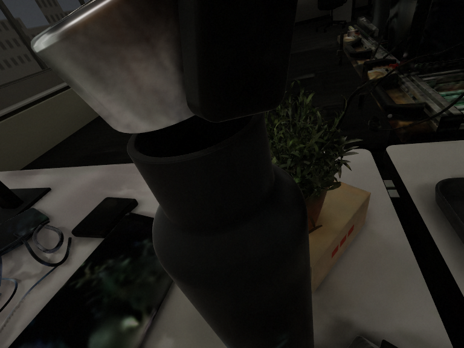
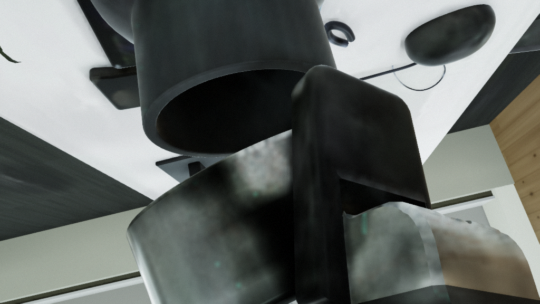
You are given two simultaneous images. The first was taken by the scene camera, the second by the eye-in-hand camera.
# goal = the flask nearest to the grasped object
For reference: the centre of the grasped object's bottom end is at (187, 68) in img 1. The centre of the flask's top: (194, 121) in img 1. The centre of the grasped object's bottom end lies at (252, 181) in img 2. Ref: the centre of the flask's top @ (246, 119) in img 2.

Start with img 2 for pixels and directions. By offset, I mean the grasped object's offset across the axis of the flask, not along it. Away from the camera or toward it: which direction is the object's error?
Toward the camera.
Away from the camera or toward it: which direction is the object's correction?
Away from the camera.
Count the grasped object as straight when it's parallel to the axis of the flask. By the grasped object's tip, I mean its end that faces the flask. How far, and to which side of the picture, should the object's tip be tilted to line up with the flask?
14° to the right
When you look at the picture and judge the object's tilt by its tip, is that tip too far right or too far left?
The tip is too far left.
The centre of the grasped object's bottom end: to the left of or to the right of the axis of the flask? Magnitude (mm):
Left, 1.3 mm
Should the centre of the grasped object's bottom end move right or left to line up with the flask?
Right
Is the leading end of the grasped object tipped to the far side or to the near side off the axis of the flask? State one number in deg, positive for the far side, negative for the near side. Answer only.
-6
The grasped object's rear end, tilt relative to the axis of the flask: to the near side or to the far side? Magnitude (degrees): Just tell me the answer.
Far side, 6°
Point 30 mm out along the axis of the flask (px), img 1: (156, 19)
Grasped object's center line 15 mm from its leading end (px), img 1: (156, 13)
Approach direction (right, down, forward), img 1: [0.23, 0.77, 0.60]
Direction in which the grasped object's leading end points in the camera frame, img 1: [0.38, 0.59, 0.71]
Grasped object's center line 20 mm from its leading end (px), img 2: (293, 266)
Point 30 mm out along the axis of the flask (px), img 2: (271, 242)
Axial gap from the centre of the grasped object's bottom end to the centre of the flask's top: 16.7 mm
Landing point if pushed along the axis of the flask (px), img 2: (239, 114)
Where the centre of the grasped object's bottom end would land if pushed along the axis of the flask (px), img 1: (204, 118)
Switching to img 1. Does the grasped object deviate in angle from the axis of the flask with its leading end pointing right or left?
Right
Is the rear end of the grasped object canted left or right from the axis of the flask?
Left
